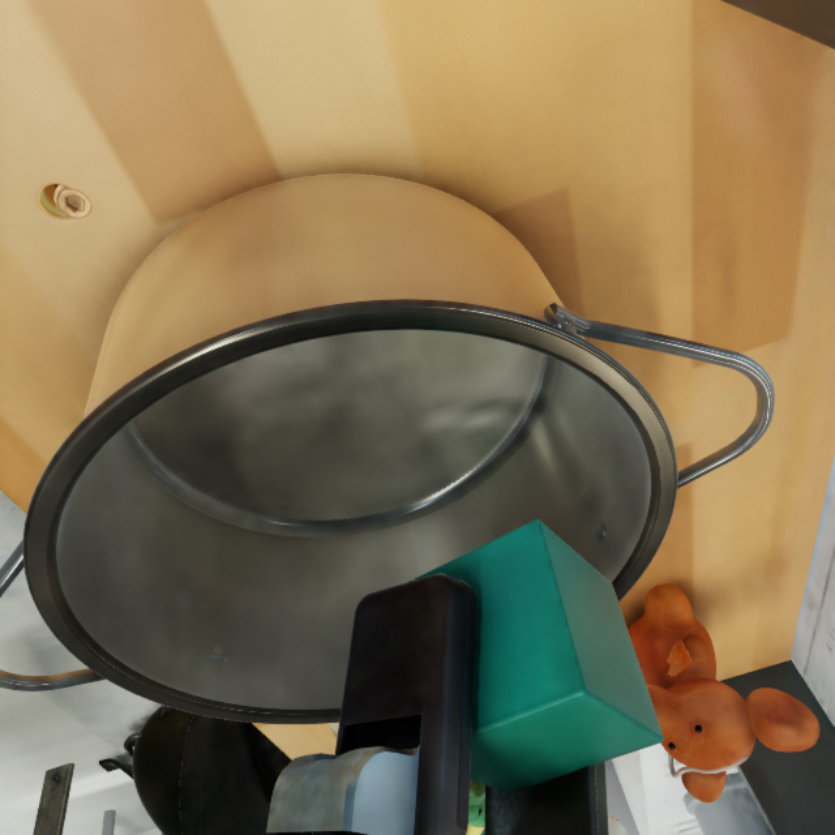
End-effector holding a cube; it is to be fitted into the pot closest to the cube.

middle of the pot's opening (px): (374, 572)
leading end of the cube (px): (505, 585)
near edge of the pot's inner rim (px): (296, 344)
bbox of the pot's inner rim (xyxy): [51, 333, 656, 716]
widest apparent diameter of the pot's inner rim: 610 px
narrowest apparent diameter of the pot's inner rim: 372 px
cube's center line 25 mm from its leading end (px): (535, 724)
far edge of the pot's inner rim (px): (418, 702)
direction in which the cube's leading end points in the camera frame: [-0.11, -0.72, 0.69]
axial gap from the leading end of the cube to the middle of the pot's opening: 16 mm
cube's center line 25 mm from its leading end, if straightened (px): (548, 718)
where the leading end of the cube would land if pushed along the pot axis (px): (483, 517)
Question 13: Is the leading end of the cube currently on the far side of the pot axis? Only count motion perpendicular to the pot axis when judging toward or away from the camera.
no
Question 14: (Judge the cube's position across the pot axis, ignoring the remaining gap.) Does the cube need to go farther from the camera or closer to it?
Farther from the camera, by 9 mm.
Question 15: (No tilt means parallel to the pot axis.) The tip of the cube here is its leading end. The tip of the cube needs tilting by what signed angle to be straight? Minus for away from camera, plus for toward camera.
-3°
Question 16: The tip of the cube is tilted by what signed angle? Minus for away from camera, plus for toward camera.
+3°
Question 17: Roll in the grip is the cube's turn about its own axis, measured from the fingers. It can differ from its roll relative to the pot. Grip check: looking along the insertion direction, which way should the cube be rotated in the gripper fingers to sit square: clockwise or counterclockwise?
Counterclockwise
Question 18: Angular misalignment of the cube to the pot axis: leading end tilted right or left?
right
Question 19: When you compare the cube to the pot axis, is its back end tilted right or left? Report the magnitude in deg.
left, 5°
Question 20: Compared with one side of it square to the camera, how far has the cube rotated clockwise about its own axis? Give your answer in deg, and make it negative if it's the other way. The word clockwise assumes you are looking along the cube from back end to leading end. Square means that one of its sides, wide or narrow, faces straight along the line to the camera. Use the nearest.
-25
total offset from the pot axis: 26 mm
